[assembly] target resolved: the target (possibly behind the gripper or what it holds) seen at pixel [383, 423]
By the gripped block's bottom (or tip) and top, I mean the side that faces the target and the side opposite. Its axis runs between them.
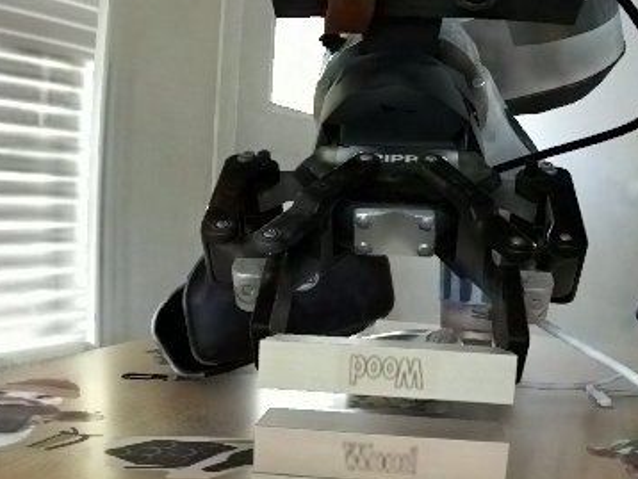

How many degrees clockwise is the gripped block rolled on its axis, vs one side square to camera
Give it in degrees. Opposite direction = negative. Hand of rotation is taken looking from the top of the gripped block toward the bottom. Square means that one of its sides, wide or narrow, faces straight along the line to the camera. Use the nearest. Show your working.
Across its bottom, its midline runs from (265, 382) to (507, 398)
Square to the camera, that would run from (265, 382) to (507, 397)
So it's rolled about 1° clockwise
Final answer: 1
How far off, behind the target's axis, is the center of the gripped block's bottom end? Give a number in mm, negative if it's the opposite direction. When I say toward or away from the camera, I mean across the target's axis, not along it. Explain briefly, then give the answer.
Bottom at (386, 390), target at (383, 423)
Gap along the axis ≈ 10.0 mm
Pushed straight on, it lands at (384, 421)
Its miss has a component of 1.9 px away from the viewer
Scale that way ≈ 0.84 px/mm
Offset = 1.9 / 0.84 = 2.3 mm
Final answer: 2.3
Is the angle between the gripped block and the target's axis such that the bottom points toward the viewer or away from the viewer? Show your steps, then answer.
If it were straight, the gripped block would be seen about 78° from end-on
It's seen about 81° from end-on
Its top leans 81 - 78 = 3° away from the viewer, so its bottom points toward the viewer
Final answer: toward
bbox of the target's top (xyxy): [252, 405, 511, 443]
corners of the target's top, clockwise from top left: (268, 405), (500, 421), (511, 443), (252, 425)
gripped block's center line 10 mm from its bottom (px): (388, 357)
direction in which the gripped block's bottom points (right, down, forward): [-0.05, 0.98, 0.17]
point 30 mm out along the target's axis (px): (388, 326)
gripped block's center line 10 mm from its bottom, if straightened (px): (388, 357)
